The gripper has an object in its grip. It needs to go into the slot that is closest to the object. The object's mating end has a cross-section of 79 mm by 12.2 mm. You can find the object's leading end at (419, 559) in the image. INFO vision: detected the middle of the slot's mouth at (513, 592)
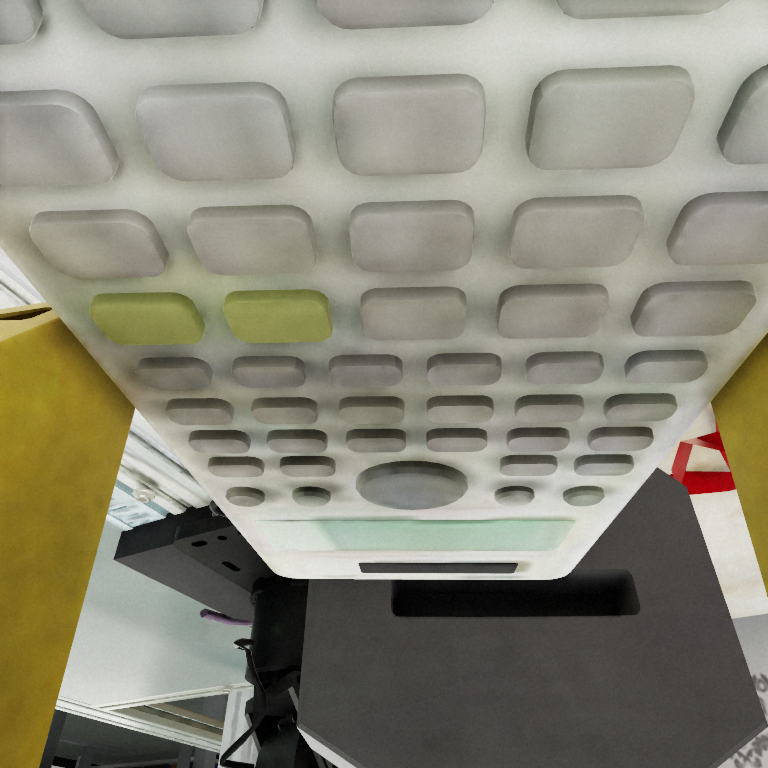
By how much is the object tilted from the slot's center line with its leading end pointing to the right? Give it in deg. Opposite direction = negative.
-1

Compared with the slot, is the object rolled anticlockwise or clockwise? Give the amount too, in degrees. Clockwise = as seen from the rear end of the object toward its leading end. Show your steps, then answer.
Across its leading end, its midline runs from (289, 558) to (552, 559)
Matched to the slot, that would run from (289, 561) to (551, 557)
So it's rolled about 1° clockwise
=> clockwise, 1°

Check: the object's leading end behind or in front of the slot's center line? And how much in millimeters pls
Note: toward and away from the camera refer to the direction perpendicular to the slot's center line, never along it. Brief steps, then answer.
Leading end at (419, 559), slot at (513, 592)
Gap along the axis ≈ 46.6 mm
Pushed straight in, it lands at (418, 618)
Its miss has a component of 46.6 px toward the viewer
Scale that way ≈ 2.92 px/mm
Offset = 46.6 / 2.92 = 16.0 mm
=> in front, 16.0 mm

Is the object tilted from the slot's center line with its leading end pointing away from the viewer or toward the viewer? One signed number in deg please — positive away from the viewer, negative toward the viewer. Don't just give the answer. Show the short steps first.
Leading end at (419, 559)
50 mm back along its center line: (418, 495)
If it were straight, that would be at (420, 460)
The difference has a component of 33.2 px toward the viewer
At about 4.13 px/mm, that's 33.2 / 4.13 = 8.0 mm
Its rear end leans asin(8.0 / 50) = 9° that way, so its leading end points away from the viewer
=> +9
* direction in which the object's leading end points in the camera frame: [0.05, 0.50, 0.86]
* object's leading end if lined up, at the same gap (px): (532, 529)
